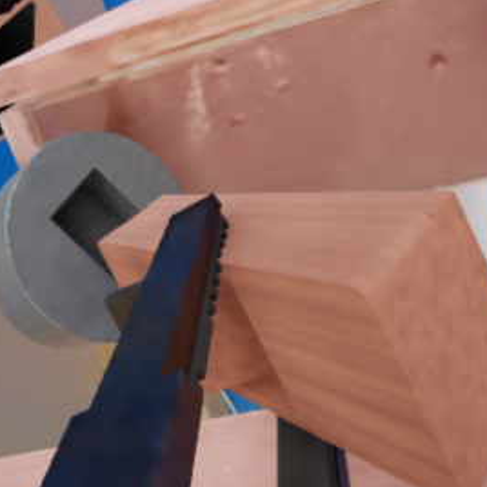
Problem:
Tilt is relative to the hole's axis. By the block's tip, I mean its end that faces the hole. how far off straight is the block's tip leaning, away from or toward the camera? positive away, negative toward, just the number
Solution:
+11°
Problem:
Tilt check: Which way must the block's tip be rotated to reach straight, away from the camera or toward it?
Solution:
The tip must be rotated 11° toward the camera.
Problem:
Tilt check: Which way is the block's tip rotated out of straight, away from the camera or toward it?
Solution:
The tip is rotated 11° away from the camera.
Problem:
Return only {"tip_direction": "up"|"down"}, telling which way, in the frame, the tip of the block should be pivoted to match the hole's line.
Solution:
{"tip_direction": "down"}
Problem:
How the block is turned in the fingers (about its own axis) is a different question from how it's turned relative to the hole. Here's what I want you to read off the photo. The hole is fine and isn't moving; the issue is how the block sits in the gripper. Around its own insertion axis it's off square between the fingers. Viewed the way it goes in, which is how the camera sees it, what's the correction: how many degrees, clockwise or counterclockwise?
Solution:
10 degrees counterclockwise
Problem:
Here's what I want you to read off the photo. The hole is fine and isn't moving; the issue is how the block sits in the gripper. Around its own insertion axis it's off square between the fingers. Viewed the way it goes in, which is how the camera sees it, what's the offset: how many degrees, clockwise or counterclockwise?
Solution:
10 degrees clockwise
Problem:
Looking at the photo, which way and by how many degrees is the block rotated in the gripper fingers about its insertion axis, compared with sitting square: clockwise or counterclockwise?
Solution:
clockwise, 10°
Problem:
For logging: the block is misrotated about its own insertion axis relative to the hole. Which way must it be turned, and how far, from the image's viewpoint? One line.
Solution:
counterclockwise 15 degrees
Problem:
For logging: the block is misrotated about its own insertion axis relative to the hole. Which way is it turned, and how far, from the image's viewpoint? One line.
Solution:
clockwise 15 degrees
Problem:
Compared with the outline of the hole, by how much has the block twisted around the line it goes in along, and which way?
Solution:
Clockwise, 15°.
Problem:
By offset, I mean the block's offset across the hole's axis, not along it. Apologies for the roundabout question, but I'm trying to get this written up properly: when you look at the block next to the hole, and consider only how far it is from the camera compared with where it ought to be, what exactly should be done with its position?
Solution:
Move it farther from the camera
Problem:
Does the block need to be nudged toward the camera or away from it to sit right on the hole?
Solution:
Away from it
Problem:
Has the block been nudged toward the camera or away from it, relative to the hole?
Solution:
Toward it
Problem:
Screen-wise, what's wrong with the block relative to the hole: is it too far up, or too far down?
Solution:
It's too far down on the screen.
